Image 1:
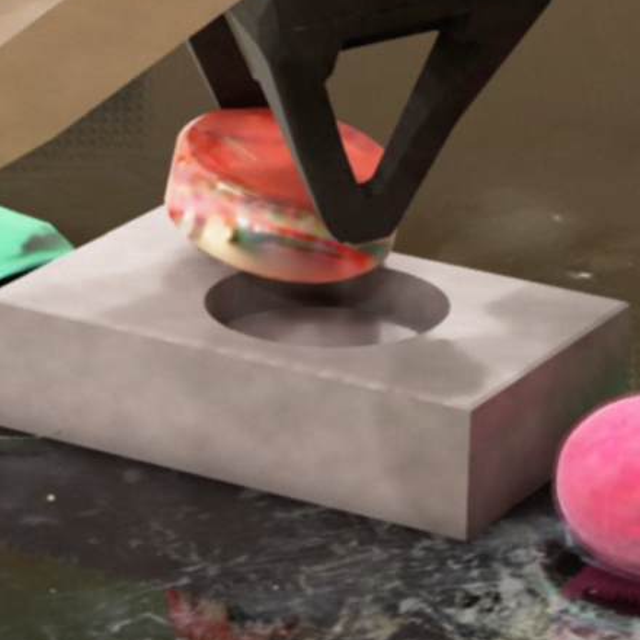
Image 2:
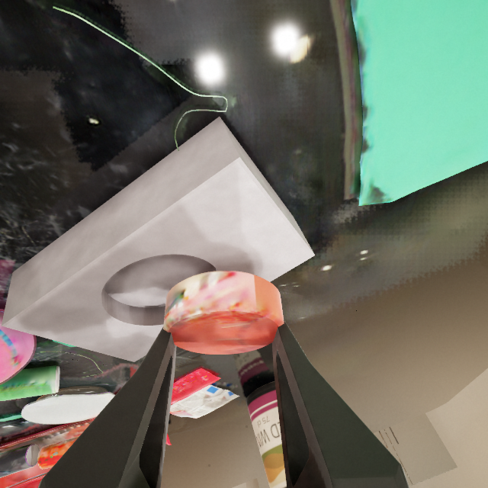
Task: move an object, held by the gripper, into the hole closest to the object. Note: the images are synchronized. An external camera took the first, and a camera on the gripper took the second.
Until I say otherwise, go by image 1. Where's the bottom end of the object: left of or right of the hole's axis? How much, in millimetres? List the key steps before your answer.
Leading end at (277, 226), hole at (327, 302)
Gap along the axis ≈ 9.3 mm
Pushed straight in, it lands at (276, 265)
Its miss has a component of 51.0 px left
Scale that way ≈ 4.48 px/mm
Offset = 51.0 / 4.48 = 11.4 mm
Answer: left, 11.4 mm
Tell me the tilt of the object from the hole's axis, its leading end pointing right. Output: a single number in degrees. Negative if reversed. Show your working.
Leading end at (277, 226)
10 mm back along its center line: (286, 188)
If it were straight, that would be at (278, 184)
The difference has a component of 8.1 px right
At about 4.46 px/mm, that's 8.1 / 4.46 = 1.8 mm
Its back end leans asin(1.8 / 10) = 10° that way, so its leading end points left
Answer: -10
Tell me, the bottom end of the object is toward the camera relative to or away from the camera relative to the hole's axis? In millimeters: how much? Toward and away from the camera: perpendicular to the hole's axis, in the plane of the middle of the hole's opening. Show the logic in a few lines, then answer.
Image 1: leading end at (277, 226), hole at (327, 302)
Image 2: leading end at (223, 298), hole at (164, 293)
Let g be the gap along the axis, d the offset away from image 1's camera, and s the offset to the right in image 1
s ≈ -11.4 mm
In image 1 it looks 16.9 mm out along the axis: 0.94 g + 0.35 d = 16.9
In image 2 it looks 26.2 mm across the axis (right is positive): 0.91 d - 0.41 s = 26.2
Solving: g = 9.2 mm, d = 23.7 mm
Answer: away, 23.7 mm
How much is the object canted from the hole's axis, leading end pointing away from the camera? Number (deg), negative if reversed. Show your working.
If it were straight, the object would be seen about 71° from end-on
It's seen about 62° from end-on
Its back end leans 71 - 62 = 9° toward the camera, so its leading end points away from the camera
Answer: 9
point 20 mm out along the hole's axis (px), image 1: (329, 217)
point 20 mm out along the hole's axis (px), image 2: (170, 331)
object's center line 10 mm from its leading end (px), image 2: (224, 318)
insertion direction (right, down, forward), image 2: [-0.28, -0.72, 0.64]
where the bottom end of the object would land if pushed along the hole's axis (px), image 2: (219, 282)
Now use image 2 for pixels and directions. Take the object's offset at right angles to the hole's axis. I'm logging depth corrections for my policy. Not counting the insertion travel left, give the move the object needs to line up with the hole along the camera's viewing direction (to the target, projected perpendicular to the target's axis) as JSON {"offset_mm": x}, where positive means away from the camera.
{"offset_mm": -1.8}
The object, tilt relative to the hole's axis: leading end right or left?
right
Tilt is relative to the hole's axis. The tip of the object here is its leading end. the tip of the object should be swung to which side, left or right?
left
